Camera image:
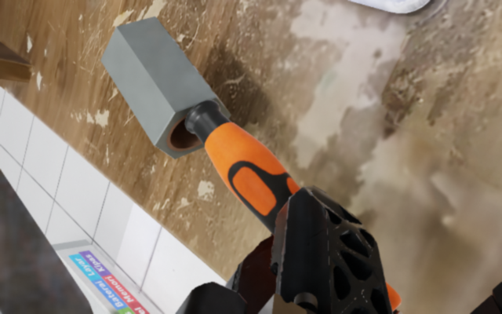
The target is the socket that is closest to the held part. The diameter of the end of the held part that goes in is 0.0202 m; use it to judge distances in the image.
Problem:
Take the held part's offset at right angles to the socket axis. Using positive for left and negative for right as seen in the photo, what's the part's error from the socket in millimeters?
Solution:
-5.6 mm
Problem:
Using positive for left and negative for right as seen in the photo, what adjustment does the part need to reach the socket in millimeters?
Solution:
+5.6 mm
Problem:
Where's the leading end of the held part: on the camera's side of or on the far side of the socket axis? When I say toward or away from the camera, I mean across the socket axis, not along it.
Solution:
camera's side
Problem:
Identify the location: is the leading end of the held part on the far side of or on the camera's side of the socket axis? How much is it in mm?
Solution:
camera's side, 13.1 mm
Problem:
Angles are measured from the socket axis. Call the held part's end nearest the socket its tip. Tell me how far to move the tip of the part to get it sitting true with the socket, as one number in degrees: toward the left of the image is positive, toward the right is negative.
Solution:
-5°
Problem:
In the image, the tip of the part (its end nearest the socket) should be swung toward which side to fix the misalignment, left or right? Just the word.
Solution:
right
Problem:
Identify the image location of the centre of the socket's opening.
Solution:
[194, 129]
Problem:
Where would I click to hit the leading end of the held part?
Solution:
[199, 113]
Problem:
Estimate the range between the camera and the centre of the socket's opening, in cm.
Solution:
18.9 cm
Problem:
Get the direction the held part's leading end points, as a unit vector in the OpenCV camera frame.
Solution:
[-0.61, -0.68, 0.40]
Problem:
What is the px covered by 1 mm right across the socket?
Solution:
2.4
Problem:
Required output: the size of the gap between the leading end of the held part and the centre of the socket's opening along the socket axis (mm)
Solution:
3.0 mm
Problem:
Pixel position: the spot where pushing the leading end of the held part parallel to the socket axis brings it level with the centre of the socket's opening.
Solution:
[195, 107]
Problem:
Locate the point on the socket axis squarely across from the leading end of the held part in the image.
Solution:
[198, 135]
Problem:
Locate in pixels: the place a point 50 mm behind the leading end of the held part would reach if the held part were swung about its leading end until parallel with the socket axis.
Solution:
[270, 212]
